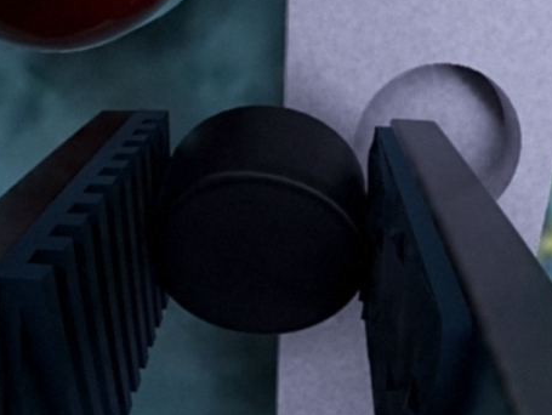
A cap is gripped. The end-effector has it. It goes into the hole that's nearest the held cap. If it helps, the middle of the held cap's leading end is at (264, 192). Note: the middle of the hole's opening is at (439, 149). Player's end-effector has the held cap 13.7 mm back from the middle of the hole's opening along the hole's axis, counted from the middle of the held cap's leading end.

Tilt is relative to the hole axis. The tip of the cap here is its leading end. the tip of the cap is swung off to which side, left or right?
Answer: right
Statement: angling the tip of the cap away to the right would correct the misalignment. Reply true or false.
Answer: false
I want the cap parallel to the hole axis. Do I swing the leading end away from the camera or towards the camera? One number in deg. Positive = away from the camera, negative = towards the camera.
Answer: 12
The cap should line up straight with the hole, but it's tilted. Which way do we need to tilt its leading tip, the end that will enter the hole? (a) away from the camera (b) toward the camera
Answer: a
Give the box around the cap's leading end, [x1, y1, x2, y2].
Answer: [166, 103, 364, 266]
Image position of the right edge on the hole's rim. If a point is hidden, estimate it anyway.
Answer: (520, 129)
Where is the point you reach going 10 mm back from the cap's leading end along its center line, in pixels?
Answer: (259, 242)
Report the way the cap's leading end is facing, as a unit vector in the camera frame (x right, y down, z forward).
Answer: [0.06, -0.62, 0.78]
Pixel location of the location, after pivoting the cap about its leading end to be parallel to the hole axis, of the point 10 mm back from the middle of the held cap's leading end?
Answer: (260, 226)
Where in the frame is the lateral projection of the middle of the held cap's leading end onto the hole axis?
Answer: (461, 183)
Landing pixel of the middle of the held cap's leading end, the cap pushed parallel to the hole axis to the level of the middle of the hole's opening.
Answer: (269, 157)
